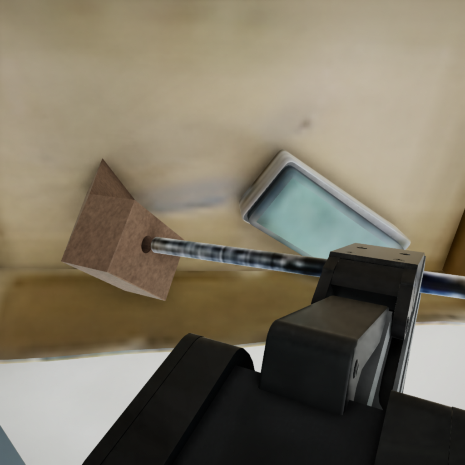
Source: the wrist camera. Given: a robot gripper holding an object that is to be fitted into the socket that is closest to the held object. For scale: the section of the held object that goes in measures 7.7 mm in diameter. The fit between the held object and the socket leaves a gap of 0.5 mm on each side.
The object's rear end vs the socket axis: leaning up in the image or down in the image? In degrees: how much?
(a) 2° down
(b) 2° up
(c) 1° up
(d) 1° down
b
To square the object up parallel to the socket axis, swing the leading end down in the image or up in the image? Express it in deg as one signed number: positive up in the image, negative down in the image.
2
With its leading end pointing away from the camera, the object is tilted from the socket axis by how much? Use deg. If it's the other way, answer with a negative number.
-1
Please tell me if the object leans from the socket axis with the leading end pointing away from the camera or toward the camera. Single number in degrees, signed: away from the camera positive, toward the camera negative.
-1
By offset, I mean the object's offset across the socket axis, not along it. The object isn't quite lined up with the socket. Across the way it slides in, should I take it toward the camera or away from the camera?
toward
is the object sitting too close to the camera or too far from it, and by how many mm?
too far from the camera, 1.5 mm
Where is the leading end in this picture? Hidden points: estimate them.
(154, 244)
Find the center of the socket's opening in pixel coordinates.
(147, 244)
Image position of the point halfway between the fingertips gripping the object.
(385, 273)
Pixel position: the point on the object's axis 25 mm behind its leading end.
(199, 250)
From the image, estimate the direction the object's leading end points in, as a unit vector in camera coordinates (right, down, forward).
[-0.91, -0.10, 0.40]
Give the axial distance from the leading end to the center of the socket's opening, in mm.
3.1 mm
